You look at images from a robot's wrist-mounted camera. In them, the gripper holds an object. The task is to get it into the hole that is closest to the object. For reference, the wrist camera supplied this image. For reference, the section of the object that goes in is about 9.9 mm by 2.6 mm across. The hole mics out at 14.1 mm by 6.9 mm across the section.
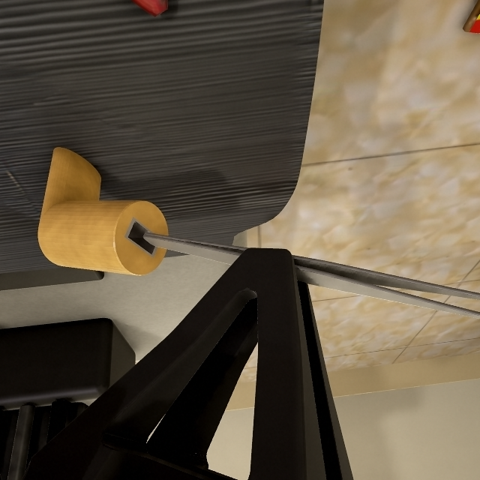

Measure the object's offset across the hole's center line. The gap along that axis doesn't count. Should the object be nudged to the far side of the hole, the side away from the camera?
No
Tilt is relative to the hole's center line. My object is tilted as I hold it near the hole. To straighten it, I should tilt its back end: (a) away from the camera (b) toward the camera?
a
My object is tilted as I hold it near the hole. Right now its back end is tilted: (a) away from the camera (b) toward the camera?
b
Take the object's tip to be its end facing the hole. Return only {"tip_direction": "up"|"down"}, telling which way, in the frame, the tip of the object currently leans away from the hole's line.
{"tip_direction": "up"}
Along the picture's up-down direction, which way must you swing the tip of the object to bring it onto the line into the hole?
Downward
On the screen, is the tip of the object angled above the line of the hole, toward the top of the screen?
Yes
